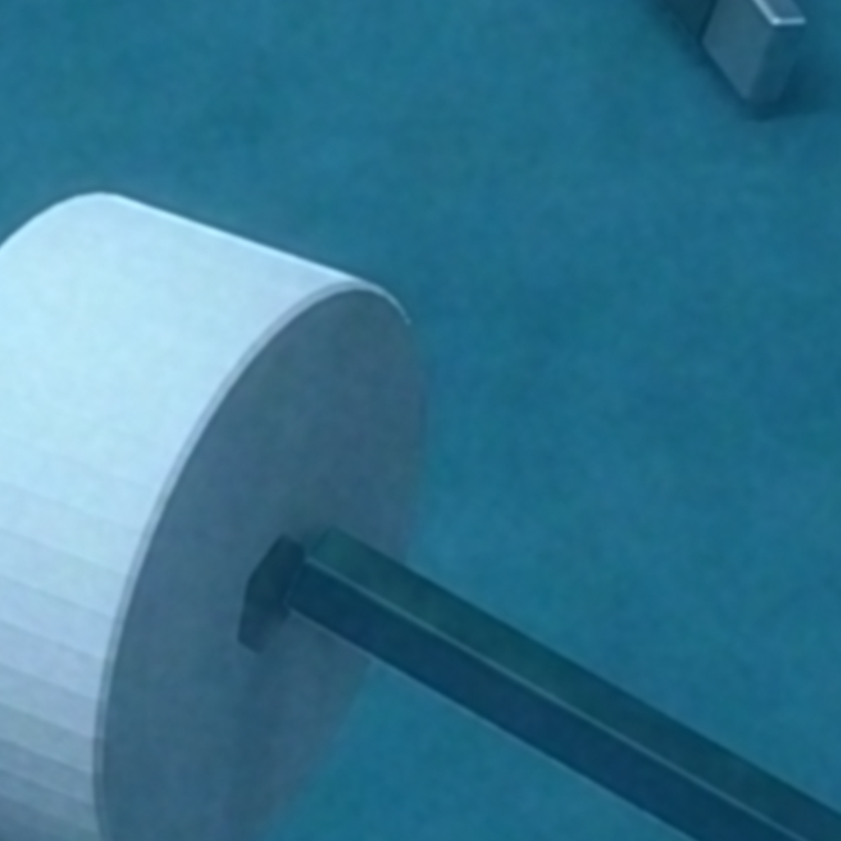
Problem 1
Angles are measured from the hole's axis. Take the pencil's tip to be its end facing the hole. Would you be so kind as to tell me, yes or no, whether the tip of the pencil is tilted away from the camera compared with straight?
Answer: No
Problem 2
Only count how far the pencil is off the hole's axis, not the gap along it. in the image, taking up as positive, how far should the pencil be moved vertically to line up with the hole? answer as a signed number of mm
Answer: -3.1 mm
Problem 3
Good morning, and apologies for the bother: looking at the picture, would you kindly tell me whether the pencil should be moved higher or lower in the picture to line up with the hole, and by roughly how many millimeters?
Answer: Lower, by 3.1 mm
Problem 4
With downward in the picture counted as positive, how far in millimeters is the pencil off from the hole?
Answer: -3.1 mm
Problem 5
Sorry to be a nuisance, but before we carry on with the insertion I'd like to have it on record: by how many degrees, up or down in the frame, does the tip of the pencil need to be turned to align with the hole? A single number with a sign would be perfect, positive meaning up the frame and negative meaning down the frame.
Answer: -9°
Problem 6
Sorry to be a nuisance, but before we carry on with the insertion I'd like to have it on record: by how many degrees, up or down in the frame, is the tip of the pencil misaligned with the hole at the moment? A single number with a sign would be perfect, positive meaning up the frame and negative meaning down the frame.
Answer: +9°
